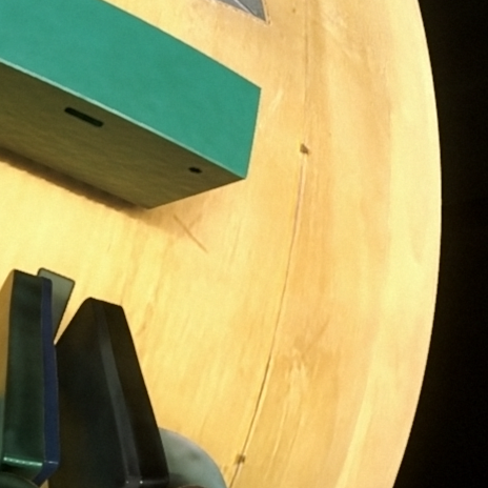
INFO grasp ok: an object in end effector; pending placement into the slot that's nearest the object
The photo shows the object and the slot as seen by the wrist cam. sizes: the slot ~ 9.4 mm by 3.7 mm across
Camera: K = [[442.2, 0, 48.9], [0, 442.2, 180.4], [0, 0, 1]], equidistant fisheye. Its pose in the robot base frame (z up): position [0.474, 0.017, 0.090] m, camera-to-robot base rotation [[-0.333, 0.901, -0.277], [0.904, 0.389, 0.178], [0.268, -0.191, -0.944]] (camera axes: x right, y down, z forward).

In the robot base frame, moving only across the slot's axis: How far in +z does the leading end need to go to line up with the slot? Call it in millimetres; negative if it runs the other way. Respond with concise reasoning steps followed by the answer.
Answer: Move right ≈ -5.7 mm, along [0.00, 0.97, 0.24]
Move away from the camera ≈ 2.3 mm, along [0.00, 0.24, -0.97]
z: -5.7 × 0.24 + 2.3 × -0.97 = -3.6 mm
So: -3.6
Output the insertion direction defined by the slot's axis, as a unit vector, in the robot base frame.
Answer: [-1.00, 0.00, 0.00]
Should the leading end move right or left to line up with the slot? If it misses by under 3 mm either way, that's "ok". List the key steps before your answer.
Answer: Leading end at (58, 273), slot at (84, 117)
Gap along the axis ≈ 34.6 mm
Pushed straight in, it lands at (109, 121)
Its miss has a component of 25.9 px right
Scale that way ≈ 4.52 px/mm
Offset = 25.9 / 4.52 = 5.7 mm
So: Left
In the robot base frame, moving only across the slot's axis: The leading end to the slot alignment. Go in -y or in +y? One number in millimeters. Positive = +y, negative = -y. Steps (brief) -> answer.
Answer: Move right ≈ -5.7 mm, along [0.00, 0.97, 0.24]
Move away from the camera ≈ 2.3 mm, along [0.00, 0.24, -0.97]
y: -5.7 × 0.97 + 2.3 × 0.24 = -5.0 mm
So: -5.0
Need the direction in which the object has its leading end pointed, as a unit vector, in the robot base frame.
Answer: [-1.00, 0.01, -0.01]
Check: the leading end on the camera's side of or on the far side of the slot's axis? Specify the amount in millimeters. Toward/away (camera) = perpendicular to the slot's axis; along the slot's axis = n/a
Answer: 2.3 mm to the camera's side
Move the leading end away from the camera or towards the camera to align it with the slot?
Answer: Away
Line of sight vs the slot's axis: 65°
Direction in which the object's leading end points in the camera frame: [0.34, -0.89, 0.29]
